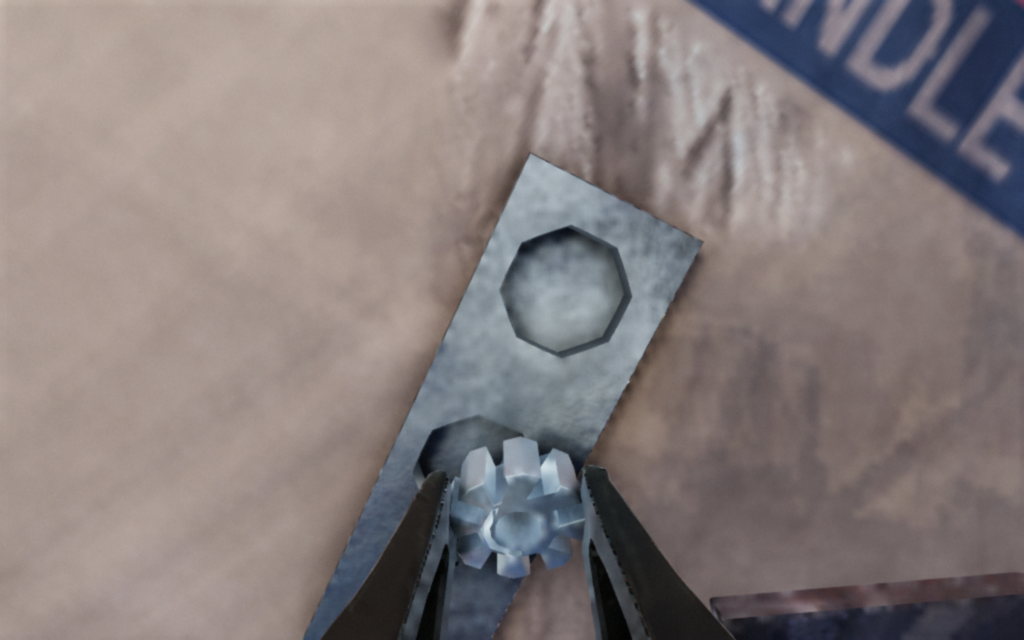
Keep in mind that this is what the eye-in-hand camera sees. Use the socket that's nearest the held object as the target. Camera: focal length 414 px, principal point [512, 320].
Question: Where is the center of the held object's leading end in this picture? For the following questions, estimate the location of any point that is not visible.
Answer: [515, 488]
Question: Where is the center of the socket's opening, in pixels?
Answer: [475, 474]
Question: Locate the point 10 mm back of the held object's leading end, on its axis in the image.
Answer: [517, 522]
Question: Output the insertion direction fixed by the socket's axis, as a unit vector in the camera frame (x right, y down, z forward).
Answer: [-0.03, -0.15, 0.99]
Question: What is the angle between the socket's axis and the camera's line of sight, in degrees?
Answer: 29 degrees
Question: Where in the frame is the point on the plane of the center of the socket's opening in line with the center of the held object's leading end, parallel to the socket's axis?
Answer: [514, 469]
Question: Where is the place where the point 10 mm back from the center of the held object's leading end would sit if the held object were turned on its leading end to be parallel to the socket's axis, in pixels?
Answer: [517, 513]
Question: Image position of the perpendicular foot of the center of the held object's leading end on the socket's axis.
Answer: [473, 494]
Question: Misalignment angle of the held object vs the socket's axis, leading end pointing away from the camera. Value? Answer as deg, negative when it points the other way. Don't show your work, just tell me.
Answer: -15
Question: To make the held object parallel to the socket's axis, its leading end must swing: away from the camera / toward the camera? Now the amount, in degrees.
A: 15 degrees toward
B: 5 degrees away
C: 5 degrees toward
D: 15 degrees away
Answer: D
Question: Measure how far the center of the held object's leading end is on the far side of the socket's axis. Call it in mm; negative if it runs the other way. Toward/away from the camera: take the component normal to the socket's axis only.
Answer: -1.5
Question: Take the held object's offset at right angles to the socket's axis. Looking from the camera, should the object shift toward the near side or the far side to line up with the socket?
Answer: Far side
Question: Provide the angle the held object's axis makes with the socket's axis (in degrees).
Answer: 15 degrees
